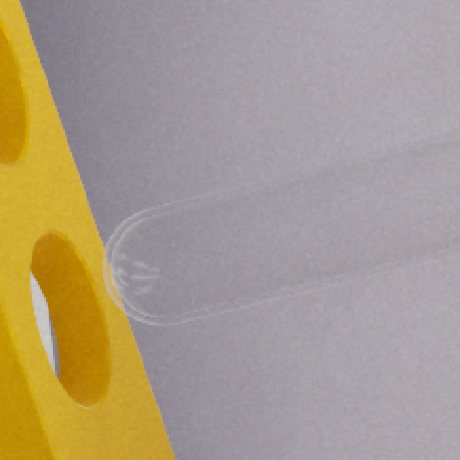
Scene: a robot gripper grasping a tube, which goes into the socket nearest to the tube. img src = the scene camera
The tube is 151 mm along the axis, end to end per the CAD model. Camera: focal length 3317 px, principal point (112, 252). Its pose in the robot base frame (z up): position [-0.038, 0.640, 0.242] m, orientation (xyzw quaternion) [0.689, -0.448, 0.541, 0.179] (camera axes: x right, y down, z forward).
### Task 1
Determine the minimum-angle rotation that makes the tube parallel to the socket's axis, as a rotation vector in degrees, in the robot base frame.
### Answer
[0, 1, 0]
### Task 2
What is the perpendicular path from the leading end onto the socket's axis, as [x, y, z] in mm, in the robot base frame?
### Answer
[-7.8, 4.2, 0.0]
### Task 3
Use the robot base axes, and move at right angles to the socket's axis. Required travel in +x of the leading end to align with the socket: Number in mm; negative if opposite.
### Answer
-7.8
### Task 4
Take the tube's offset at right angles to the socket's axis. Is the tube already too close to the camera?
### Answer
No
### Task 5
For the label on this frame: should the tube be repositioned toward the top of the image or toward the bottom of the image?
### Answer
Bottom
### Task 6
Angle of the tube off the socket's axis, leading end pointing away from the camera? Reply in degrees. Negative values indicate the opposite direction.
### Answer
0.4
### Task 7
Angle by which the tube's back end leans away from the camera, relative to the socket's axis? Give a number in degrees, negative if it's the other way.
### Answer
-0.4
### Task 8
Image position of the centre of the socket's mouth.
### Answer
(71, 319)
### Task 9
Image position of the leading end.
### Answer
(108, 280)
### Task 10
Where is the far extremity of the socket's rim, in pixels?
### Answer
(102, 310)
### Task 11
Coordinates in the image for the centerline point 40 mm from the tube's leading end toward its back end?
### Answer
(406, 205)
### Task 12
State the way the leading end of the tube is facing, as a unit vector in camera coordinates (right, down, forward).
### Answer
[-0.90, 0.23, 0.36]
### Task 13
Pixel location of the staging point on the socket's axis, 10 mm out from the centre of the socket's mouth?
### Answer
(145, 300)
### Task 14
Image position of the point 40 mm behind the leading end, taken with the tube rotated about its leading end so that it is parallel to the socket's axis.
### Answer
(406, 202)
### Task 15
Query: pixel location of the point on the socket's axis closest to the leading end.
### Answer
(92, 313)
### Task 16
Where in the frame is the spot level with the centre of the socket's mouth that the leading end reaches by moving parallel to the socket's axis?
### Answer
(87, 285)
